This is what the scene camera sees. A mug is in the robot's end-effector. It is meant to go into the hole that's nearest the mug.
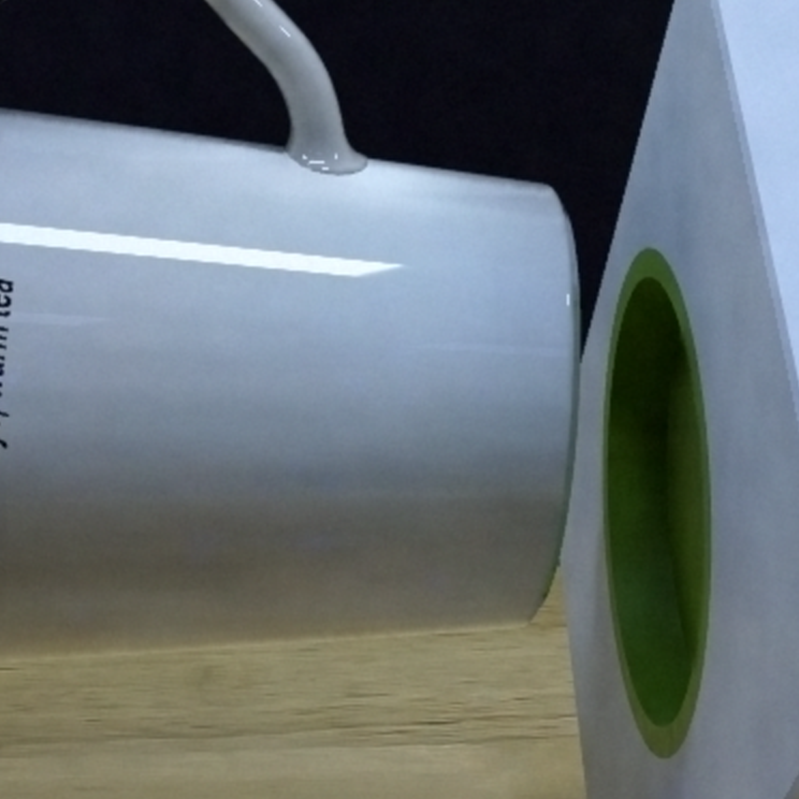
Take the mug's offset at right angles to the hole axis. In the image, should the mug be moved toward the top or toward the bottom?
Bottom
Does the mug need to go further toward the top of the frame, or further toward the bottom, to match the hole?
Further toward the bottom
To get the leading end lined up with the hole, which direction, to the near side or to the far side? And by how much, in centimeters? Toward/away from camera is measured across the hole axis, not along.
far side, 0.5 cm
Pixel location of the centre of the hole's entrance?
[650, 498]
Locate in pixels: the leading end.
[541, 402]
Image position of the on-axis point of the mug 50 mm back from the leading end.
[207, 390]
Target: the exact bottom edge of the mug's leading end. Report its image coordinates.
[530, 625]
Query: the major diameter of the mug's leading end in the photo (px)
437 px
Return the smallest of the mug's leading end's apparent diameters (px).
73 px
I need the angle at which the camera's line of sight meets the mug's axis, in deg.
80.5°
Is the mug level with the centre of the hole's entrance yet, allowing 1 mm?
no
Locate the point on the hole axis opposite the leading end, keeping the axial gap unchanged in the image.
[538, 503]
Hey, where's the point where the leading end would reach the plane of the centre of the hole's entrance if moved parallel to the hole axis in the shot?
[654, 399]
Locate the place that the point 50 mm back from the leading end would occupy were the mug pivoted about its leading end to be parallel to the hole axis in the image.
[206, 413]
